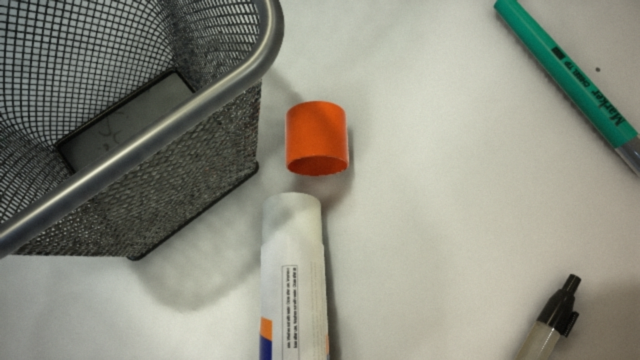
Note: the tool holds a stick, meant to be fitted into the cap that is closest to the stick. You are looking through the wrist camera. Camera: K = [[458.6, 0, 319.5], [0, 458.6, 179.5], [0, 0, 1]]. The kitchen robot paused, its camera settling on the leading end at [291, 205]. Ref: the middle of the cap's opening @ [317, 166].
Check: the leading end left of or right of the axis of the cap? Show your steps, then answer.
Leading end at [291, 205], cap at [317, 166]
Gap along the axis ≈ 16.0 mm
Pushed straight in, it lands at [291, 170]
Its miss has a component of 26.2 px left
Scale that way ≈ 2.29 px/mm
Offset = 26.2 / 2.29 = 11.4 mm
Final answer: left
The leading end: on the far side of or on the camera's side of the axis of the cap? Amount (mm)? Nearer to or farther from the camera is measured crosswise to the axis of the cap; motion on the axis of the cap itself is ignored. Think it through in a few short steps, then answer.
Leading end at [291, 205], cap at [317, 166]
Gap along the axis ≈ 16.0 mm
Pushed straight in, it lands at [291, 170]
Its miss has a component of 3.7 px away from the camera
Scale that way ≈ 0.74 px/mm
Offset = 3.7 / 0.74 = 5.0 mm
Final answer: far side, 5.0 mm
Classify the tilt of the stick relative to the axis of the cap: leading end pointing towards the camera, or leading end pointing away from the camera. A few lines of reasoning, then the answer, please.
If it were straight, the stick would be seen about 76° from end-on
It's seen about 64° from end-on
Its tail end leans 76 - 64 = 12° towards the camera, so its leading end points away from the camera
Final answer: away
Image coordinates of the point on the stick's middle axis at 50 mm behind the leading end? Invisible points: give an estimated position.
[293, 324]
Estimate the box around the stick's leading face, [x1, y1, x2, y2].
[262, 192, 320, 218]
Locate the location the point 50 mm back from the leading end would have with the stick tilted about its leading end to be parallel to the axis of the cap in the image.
[293, 327]
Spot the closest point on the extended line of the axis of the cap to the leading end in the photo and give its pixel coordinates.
[318, 202]
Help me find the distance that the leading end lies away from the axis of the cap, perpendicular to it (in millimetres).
12.5 mm
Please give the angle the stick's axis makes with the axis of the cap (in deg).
12 degrees
